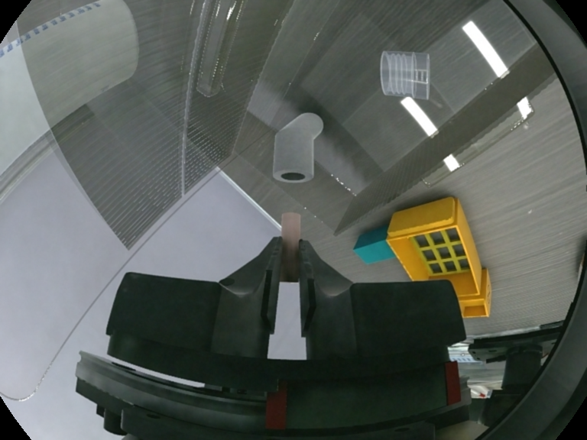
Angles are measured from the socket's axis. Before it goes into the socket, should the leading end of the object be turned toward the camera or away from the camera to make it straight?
toward
